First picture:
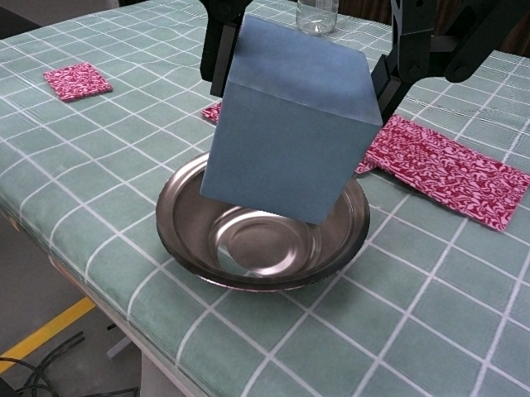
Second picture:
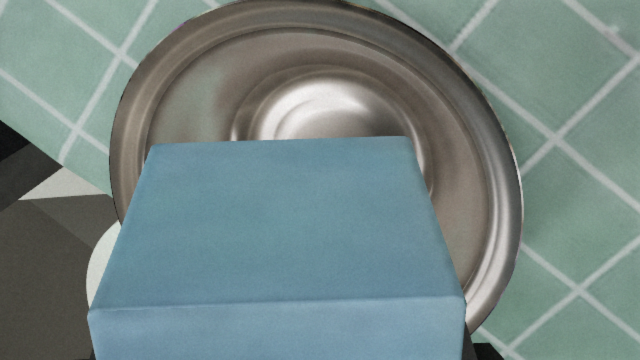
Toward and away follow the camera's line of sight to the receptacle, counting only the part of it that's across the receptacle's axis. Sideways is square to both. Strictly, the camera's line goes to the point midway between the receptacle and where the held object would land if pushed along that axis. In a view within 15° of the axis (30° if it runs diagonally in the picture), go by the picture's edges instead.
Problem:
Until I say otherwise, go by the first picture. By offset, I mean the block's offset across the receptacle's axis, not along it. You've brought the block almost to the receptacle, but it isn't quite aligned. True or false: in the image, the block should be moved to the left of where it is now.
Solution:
True

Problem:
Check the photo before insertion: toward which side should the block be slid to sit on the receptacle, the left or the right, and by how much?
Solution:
The left, 2 mm

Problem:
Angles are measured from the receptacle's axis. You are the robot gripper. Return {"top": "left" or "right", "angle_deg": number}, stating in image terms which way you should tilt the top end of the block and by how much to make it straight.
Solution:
{"top": "left", "angle_deg": 16}

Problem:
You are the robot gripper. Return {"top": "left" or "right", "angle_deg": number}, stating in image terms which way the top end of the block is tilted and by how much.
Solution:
{"top": "right", "angle_deg": 16}

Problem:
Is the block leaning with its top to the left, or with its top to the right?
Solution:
Top to the right

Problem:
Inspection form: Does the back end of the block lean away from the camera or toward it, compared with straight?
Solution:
The back end leans 4° toward the camera.

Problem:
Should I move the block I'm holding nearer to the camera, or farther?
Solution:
I should move it nearer.

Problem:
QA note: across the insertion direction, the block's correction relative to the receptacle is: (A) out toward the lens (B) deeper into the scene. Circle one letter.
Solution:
A
